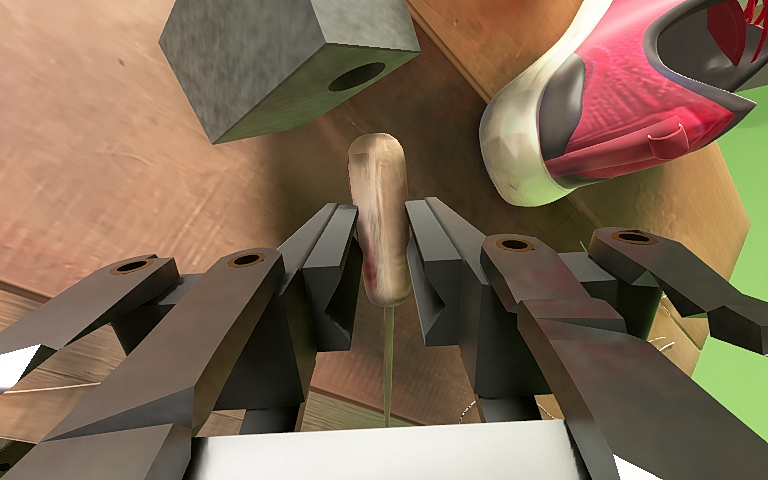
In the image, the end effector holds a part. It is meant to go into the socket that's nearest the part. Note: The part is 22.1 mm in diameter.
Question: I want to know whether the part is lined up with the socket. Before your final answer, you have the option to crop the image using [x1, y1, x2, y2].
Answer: [70, 0, 540, 470]
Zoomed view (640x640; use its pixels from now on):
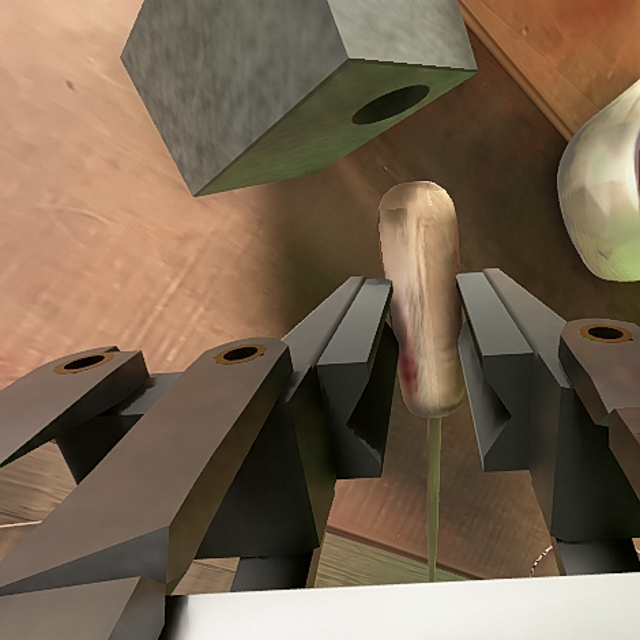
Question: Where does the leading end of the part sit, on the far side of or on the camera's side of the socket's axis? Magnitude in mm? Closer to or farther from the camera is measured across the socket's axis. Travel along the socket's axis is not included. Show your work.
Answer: Leading end at (412, 182), socket at (390, 106)
Gap along the axis ≈ 22.6 mm
Pushed straight in, it lands at (380, 92)
Its miss has a component of 16.7 px towards the camera
Scale that way ≈ 1.09 px/mm
Offset = 16.7 / 1.09 = 15.3 mm
Final answer: Camera's side, 15.3 mm
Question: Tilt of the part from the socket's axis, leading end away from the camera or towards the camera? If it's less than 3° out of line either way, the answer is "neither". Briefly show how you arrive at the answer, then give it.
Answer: If it were straight, the part would be seen about 86° from end-on
It's seen about 88° from end-on
Its tail end leans 88 - 86 = 2° away from the camera, so its leading end points towards the camera
Final answer: neither
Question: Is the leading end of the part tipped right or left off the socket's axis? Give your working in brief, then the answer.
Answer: Leading end at (412, 182)
50 mm back along its center line: (429, 354)
If it were straight, that would be at (472, 347)
The difference has a component of 42.8 px left
At about 3.26 px/mm, that's 42.8 / 3.26 = 13.1 mm
Its tail end leans asin(13.1 / 50) = 15° that way, so its leading end points right
Final answer: Right
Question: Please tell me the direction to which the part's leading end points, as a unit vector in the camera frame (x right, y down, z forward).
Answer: [-0.09, -0.94, -0.33]
